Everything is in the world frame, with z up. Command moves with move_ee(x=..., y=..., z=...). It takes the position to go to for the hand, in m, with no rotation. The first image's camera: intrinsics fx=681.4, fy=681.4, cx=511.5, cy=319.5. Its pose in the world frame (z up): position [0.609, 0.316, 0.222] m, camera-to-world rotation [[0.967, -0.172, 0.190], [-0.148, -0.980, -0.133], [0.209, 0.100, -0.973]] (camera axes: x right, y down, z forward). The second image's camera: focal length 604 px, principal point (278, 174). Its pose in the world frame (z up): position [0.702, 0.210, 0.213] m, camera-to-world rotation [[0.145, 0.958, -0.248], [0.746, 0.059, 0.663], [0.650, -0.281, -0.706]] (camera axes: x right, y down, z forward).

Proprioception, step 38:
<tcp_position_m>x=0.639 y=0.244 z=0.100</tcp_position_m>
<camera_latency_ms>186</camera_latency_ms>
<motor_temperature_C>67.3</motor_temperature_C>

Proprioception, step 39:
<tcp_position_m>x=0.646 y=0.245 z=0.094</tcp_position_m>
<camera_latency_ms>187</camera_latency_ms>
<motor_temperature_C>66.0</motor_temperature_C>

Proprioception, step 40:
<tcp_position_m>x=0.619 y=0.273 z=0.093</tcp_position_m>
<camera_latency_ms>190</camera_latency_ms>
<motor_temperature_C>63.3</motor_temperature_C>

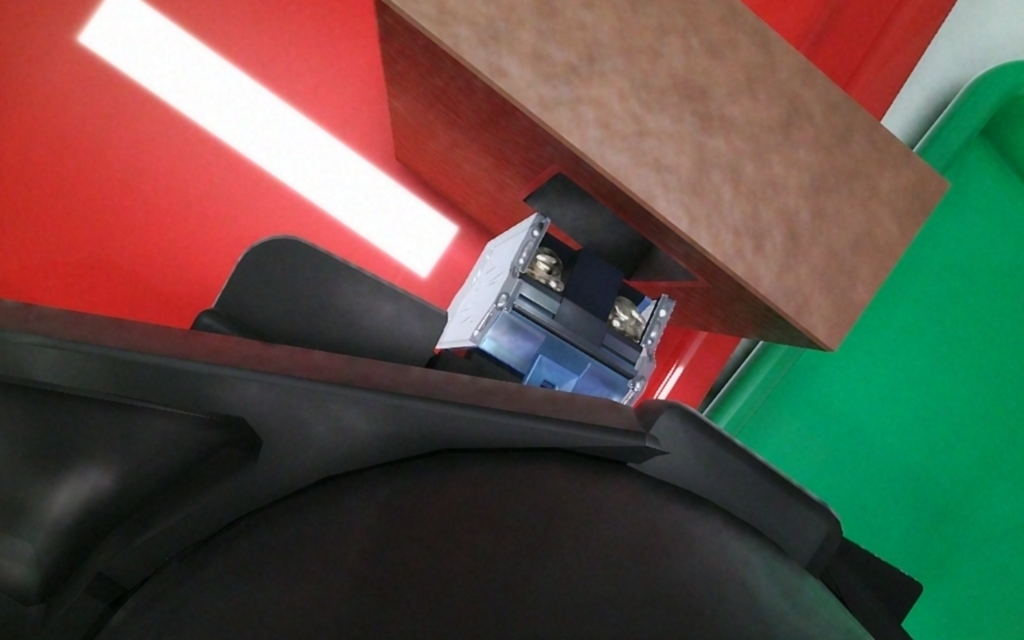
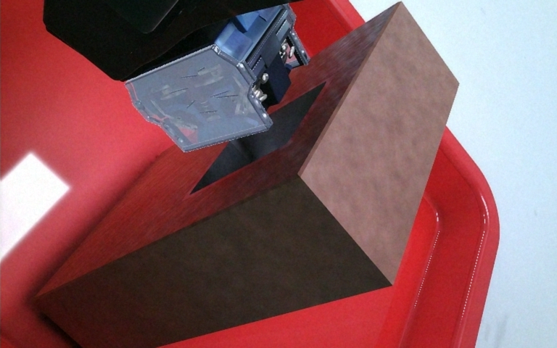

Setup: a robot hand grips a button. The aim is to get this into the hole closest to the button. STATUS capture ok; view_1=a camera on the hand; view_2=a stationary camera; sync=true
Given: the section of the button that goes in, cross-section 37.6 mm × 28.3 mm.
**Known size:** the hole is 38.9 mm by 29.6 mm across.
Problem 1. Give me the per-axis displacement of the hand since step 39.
x=-0.027 y=0.028 z=-0.001

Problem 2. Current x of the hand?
0.619

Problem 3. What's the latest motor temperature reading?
63.3 C
